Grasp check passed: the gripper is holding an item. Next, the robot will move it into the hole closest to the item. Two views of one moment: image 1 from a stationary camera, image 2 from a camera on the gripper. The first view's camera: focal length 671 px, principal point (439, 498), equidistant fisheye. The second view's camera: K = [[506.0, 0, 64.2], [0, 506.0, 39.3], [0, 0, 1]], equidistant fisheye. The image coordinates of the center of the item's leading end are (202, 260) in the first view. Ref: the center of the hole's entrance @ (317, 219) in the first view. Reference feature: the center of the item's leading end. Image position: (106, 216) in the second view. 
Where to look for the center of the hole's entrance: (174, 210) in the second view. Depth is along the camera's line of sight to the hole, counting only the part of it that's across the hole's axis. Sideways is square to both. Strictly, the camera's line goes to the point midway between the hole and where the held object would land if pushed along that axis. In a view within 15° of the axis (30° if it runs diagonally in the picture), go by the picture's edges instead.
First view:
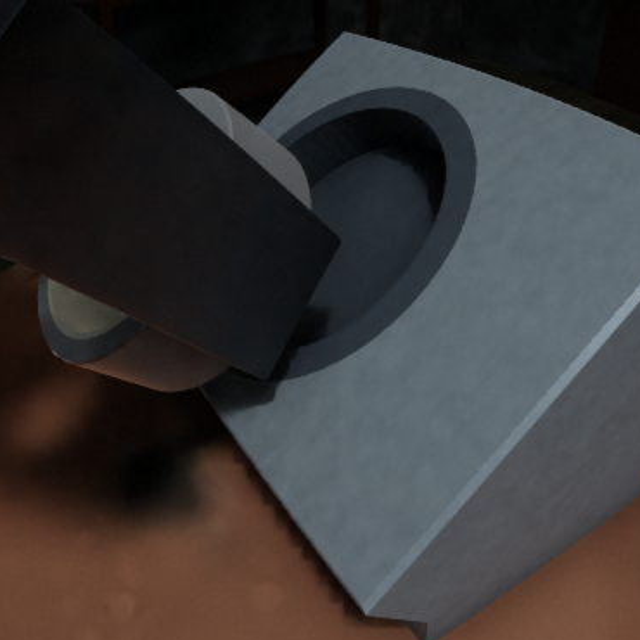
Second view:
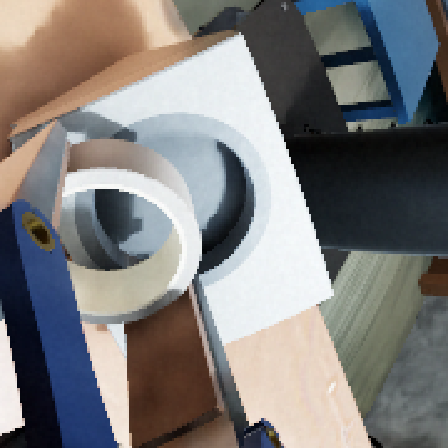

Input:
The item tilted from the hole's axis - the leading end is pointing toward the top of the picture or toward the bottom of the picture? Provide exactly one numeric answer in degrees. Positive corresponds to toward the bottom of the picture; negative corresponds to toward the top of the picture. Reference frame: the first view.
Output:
-3
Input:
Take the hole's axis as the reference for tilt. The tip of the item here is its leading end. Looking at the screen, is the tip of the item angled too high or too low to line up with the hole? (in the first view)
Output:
Too high
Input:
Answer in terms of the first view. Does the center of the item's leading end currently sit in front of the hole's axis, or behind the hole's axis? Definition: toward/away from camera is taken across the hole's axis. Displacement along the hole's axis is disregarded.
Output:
Behind
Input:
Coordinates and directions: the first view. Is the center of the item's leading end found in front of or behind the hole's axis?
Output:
Behind
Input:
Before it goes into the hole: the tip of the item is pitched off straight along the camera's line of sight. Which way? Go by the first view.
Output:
Away from the lens
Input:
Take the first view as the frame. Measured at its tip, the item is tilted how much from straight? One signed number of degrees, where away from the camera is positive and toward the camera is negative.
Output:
+5°
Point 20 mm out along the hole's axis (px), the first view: (233, 151)
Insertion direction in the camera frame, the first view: [0.47, 0.21, 0.86]
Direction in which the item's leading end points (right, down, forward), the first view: [0.44, 0.12, 0.89]
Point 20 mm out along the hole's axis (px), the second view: (183, 242)
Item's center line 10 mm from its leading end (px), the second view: (104, 236)
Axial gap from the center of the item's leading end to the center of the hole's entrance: 7.0 mm
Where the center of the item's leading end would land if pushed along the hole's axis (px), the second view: (106, 206)
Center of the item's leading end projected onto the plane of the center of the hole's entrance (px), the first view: (230, 277)
